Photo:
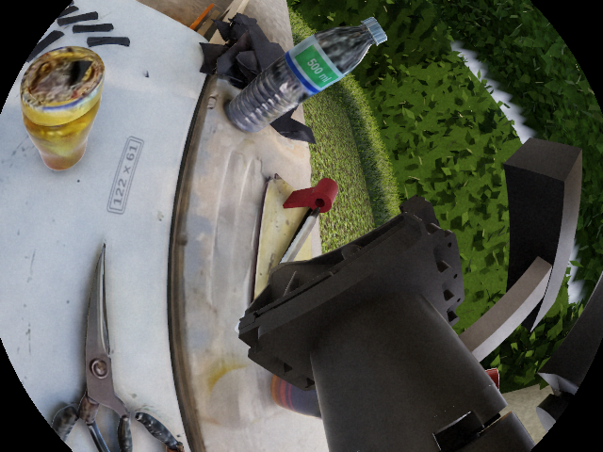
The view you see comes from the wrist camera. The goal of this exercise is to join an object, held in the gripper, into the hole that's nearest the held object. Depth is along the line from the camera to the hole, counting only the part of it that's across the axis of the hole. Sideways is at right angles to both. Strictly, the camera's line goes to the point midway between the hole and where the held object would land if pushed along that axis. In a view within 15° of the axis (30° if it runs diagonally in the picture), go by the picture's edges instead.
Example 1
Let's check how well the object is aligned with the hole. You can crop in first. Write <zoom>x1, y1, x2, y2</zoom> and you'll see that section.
<zoom>270, 160, 370, 260</zoom>
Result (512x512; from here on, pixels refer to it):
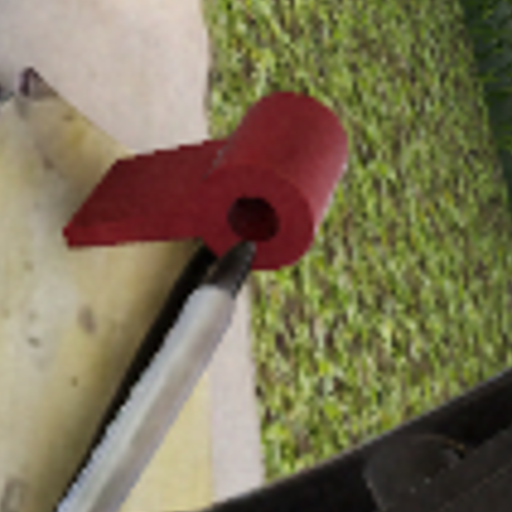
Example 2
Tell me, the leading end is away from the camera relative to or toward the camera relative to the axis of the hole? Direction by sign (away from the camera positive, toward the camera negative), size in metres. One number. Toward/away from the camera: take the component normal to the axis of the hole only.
0.0003
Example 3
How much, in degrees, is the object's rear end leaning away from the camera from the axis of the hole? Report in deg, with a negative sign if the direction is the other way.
2
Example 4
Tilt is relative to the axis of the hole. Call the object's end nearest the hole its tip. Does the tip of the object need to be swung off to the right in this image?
No.
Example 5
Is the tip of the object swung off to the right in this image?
Yes.
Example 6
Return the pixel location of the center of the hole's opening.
(252, 219)
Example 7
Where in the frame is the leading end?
(248, 245)
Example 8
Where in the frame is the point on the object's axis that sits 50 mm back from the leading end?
(159, 390)
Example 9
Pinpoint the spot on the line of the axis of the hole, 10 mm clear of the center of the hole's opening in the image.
(240, 243)
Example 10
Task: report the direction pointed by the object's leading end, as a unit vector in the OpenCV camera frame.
[0.39, -0.60, 0.70]
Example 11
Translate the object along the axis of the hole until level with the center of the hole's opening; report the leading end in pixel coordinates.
(259, 224)
